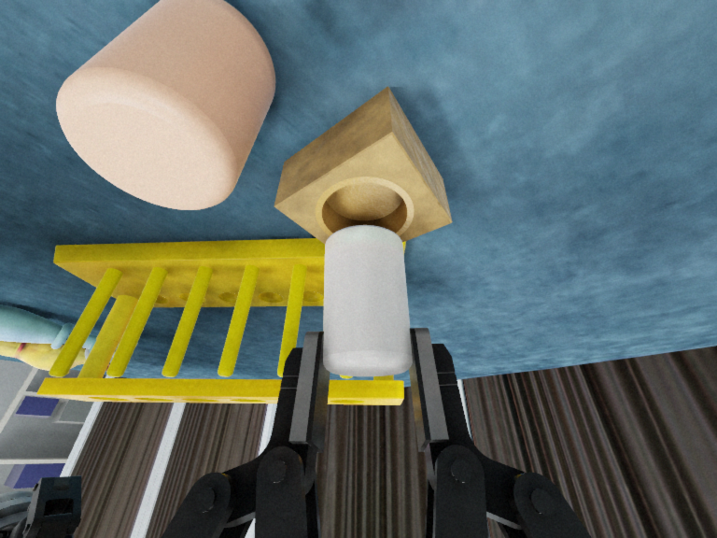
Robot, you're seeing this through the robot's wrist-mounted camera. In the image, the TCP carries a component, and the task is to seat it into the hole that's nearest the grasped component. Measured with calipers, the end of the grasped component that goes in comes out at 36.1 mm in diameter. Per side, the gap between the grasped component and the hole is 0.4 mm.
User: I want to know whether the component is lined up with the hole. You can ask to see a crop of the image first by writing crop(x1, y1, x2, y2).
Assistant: crop(210, 100, 480, 370)
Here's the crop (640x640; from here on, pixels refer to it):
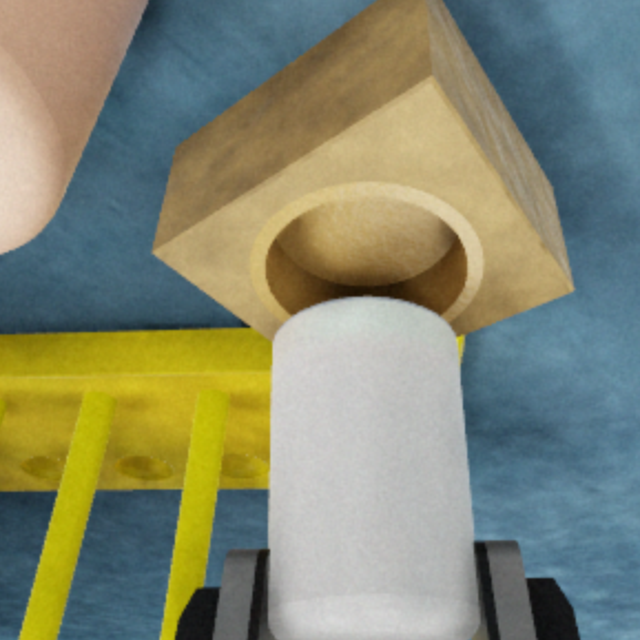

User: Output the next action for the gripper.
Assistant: Swing the component's tail end 5° closer to the camera, pivoting on its leading end. Move the component 15 mm closer to the camera. Then slide it straight in.
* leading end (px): (364, 349)
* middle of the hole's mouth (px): (366, 276)
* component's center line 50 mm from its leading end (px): (369, 612)
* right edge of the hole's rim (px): (468, 275)
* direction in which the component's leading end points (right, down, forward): [-0.01, -0.89, 0.46]
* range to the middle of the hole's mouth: 12.5 cm

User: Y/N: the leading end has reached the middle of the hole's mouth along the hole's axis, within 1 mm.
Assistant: no
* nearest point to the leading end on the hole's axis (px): (366, 299)
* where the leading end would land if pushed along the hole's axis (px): (364, 328)
